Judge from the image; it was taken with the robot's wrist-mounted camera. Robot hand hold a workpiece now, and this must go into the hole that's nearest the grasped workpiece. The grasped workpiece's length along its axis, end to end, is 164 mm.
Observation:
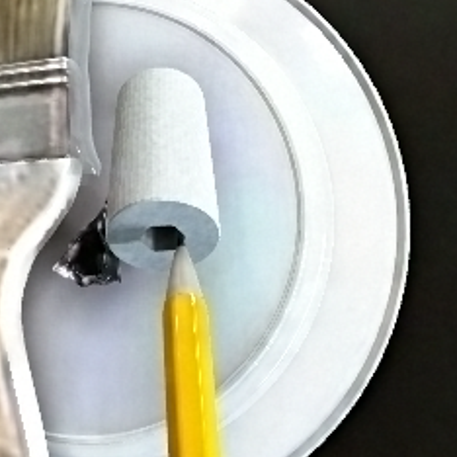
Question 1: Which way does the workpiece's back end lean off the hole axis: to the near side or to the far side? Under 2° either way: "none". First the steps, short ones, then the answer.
Leading end at [180, 235]
30 mm back along its center line: [189, 395]
If it were straight, that would be at [188, 390]
The difference has a component of 6.6 px to the far side
At about 2.27 px/mm, that's 6.6 / 2.27 = 2.9 mm
Its back end leans asin(2.9 / 30) = 6° that way, so its leading end points to the near side
=> Far side

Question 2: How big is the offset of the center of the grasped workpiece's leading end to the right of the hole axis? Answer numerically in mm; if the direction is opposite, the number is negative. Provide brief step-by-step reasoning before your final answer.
Leading end at [180, 235], hole at [162, 238]
Gap along the axis ≈ 0.9 mm
Pushed straight in, it lands at [179, 232]
Its miss has a component of 17.4 px right
Scale that way ≈ 5.39 px/mm
Offset = 17.4 / 5.39 = 3.2 mm
=> 3.2

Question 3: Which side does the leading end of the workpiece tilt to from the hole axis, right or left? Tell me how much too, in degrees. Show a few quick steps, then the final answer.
Leading end at [180, 235]
30 mm back along its center line: [189, 395]
If it were straight, that would be at [188, 390]
The difference has a component of 1.6 px right
At about 6.63 px/mm, that's 1.6 / 6.63 = 0.2 mm
Its back end leans asin(0.2 / 30) = 0° that way
=> 0°

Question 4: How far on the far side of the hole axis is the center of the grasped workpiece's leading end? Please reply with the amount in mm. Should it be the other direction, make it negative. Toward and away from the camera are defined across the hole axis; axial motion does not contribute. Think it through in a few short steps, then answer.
Leading end at [180, 235], hole at [162, 238]
Gap along the axis ≈ 0.9 mm
Pushed straight in, it lands at [179, 232]
Its miss has a component of 5.9 px to the near side
Scale that way ≈ 3.35 px/mm
Offset = 5.9 / 3.35 = 1.8 mm
=> -1.8
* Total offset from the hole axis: 3.7 mm
